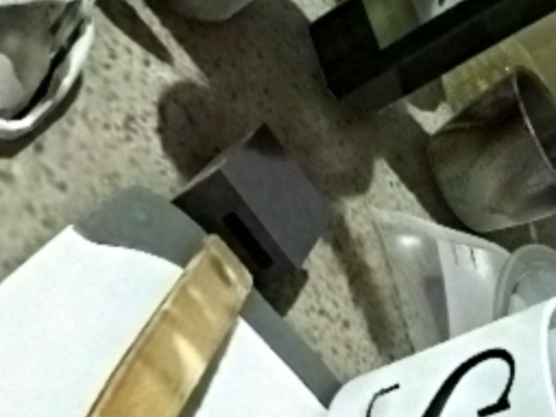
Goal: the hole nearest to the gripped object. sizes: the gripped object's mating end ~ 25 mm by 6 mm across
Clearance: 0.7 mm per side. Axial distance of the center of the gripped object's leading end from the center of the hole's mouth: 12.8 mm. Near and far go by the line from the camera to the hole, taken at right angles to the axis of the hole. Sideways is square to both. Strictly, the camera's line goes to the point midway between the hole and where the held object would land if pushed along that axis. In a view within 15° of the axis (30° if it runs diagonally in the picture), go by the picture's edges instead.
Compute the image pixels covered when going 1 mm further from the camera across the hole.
2.0
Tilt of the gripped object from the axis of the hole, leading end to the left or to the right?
Left
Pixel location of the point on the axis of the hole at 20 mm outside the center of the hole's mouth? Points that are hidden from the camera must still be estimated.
[227, 267]
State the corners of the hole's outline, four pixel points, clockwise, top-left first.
[220, 218], [233, 210], [275, 263], [261, 271]
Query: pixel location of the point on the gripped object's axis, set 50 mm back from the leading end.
[195, 316]
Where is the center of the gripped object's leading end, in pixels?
[229, 258]
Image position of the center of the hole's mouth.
[247, 241]
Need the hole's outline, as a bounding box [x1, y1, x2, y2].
[220, 210, 275, 271]
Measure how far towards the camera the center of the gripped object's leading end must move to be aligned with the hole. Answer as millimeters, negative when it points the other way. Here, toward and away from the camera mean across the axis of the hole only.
1.8
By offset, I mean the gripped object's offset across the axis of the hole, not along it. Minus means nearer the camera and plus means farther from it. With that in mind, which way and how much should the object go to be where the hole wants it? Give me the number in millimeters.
-1.8 mm
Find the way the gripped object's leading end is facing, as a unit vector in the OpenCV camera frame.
[0.07, -0.36, 0.93]
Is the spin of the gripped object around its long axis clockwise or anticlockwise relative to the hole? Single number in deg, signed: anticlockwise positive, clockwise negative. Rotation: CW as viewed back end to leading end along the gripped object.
2
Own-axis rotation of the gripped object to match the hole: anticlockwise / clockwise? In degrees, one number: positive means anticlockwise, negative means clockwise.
-2
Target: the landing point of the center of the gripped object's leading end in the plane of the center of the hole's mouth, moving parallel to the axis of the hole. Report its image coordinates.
[243, 241]
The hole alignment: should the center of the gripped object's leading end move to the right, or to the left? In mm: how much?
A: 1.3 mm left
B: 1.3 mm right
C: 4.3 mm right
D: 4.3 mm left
B
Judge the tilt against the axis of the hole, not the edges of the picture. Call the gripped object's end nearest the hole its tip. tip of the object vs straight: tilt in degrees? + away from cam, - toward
+15°
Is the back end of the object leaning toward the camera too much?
Yes
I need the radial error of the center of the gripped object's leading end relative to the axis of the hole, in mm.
2.2 mm
